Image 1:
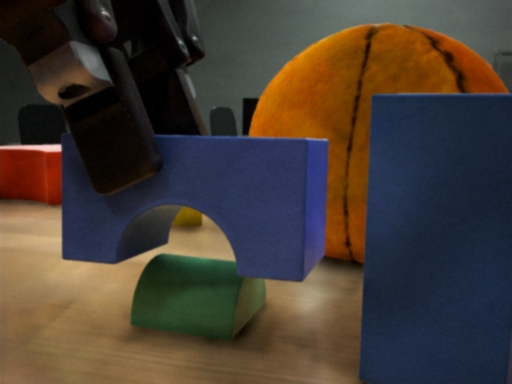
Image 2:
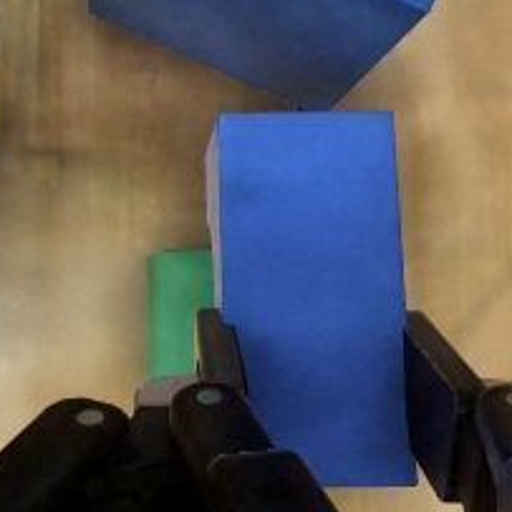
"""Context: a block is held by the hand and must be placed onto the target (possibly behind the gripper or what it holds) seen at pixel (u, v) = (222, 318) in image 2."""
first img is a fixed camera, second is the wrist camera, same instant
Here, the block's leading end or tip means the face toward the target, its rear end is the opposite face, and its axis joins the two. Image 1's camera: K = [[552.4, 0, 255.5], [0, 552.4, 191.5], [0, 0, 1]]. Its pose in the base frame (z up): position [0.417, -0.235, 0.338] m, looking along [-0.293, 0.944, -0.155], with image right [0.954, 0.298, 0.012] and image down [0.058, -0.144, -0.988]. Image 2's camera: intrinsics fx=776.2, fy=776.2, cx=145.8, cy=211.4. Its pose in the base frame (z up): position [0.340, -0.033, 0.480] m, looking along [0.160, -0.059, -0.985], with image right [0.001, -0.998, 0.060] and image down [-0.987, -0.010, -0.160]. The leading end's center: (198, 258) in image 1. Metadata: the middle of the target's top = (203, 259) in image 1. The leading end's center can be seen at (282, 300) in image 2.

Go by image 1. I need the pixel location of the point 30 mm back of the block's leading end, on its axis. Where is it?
(199, 163)
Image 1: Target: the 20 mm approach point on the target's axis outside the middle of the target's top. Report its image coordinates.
(202, 202)
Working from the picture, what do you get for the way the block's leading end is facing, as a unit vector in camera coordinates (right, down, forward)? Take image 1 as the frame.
[-0.02, 1.00, 0.09]
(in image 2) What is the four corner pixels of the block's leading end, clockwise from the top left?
(204, 154), (347, 151), (365, 455), (213, 458)
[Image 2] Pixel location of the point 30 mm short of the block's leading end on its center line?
(306, 294)
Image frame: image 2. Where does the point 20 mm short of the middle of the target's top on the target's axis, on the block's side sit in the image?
(236, 316)
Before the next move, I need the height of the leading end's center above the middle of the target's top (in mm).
5 mm
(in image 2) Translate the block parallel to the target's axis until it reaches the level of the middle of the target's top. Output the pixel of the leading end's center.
(278, 301)
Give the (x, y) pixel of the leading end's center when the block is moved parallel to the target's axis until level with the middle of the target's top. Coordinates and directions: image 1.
(198, 272)
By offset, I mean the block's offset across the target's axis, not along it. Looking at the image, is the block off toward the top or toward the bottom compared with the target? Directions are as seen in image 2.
It's off toward the top of the image.
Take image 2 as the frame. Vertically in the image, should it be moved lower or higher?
Lower
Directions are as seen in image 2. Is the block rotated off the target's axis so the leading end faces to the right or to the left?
Right
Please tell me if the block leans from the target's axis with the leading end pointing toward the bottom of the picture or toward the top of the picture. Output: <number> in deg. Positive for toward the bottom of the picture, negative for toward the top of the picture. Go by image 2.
0
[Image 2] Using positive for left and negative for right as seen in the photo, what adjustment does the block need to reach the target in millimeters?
+14 mm
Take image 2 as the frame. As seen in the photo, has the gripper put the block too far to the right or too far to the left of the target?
It has put it too far to the right.
